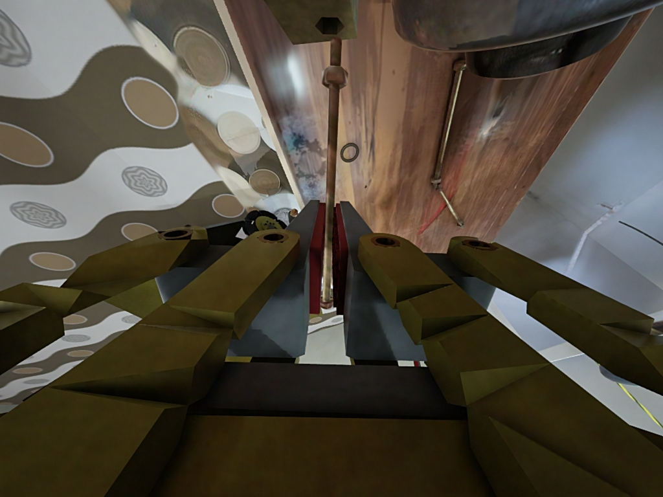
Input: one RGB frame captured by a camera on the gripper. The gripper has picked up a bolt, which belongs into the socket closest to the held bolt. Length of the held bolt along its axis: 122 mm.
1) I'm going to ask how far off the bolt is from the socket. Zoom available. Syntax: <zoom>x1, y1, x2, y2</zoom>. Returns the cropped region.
<zoom>260, 0, 430, 170</zoom>
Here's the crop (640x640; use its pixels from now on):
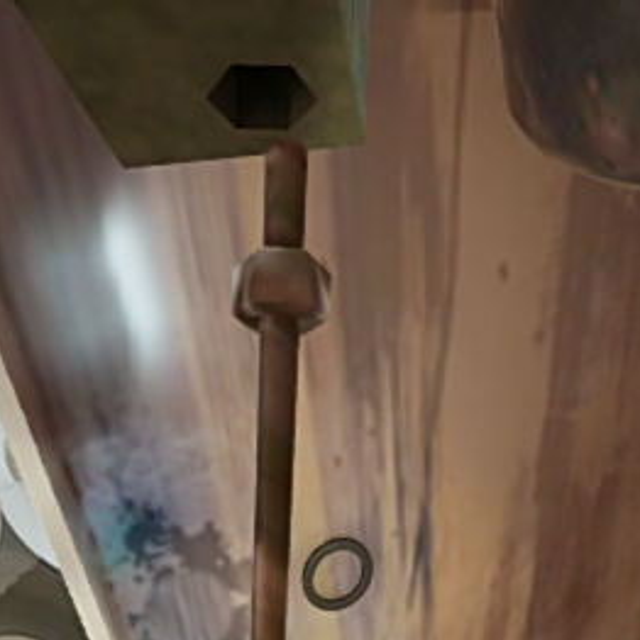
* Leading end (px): [286, 152]
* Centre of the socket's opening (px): [262, 99]
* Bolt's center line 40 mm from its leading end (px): [270, 569]
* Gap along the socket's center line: 4.7 mm
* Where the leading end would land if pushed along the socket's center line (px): [287, 94]
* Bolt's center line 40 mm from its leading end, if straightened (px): [277, 569]
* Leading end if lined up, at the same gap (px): [261, 156]
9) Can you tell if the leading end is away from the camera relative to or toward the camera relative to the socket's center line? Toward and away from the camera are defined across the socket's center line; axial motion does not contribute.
Toward
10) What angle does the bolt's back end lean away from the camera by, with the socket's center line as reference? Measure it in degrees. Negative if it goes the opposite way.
0
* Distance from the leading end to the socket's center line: 2.8 mm
